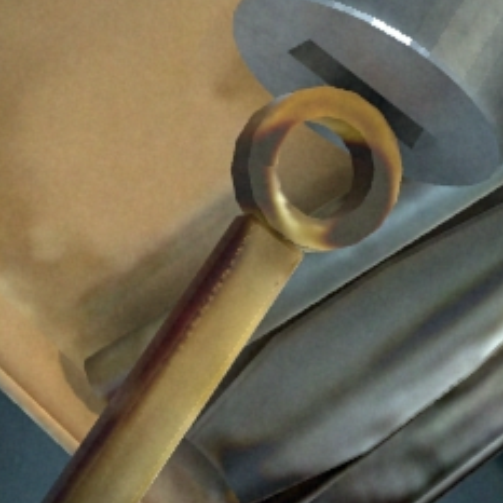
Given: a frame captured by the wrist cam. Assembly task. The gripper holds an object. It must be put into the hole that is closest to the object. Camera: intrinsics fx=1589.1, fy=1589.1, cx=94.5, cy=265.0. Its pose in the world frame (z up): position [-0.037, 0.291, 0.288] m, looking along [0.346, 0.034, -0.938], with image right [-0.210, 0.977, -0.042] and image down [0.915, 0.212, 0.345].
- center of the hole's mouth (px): x=362, y=95
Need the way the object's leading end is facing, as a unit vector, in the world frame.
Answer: [-0.81, 0.38, -0.44]
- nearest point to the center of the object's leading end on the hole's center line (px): x=357, y=103
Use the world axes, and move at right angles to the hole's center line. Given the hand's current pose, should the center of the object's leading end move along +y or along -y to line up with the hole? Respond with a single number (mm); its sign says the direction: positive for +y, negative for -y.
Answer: -0.3
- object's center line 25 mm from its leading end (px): x=242, y=279
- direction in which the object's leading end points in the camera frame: [0.56, -0.81, 0.15]
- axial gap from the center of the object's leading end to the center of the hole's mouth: 1.1 mm
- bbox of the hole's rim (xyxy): [286, 38, 438, 149]
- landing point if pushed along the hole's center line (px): x=364, y=98
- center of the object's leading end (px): x=359, y=105
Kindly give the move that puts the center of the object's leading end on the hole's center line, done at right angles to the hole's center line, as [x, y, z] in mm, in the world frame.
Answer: [-0.3, -0.3, 0.2]
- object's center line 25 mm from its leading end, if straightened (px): x=248, y=278
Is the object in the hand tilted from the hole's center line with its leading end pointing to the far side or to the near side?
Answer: near side
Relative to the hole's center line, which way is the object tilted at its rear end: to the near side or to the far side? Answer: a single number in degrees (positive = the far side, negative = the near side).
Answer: 4.6
